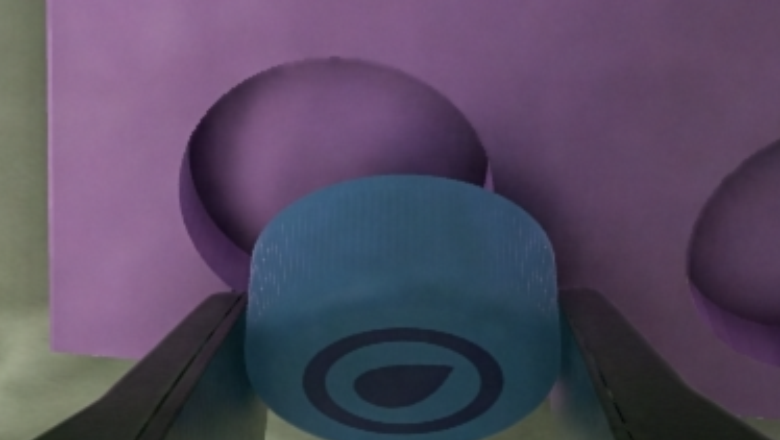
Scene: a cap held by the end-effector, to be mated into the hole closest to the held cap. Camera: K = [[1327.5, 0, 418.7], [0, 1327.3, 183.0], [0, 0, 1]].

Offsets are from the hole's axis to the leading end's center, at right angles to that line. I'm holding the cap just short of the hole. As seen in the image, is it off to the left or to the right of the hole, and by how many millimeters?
To the right, 7.6 mm

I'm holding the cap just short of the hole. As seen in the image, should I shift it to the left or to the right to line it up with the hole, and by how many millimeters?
To the left, 7.6 mm

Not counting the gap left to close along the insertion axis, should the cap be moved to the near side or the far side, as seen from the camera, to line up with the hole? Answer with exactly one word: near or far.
near

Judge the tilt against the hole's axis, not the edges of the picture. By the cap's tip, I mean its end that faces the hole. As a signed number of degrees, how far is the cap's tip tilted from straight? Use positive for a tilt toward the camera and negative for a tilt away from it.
+18°

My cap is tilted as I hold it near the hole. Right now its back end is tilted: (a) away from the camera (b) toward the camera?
a

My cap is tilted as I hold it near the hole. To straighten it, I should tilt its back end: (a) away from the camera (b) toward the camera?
b
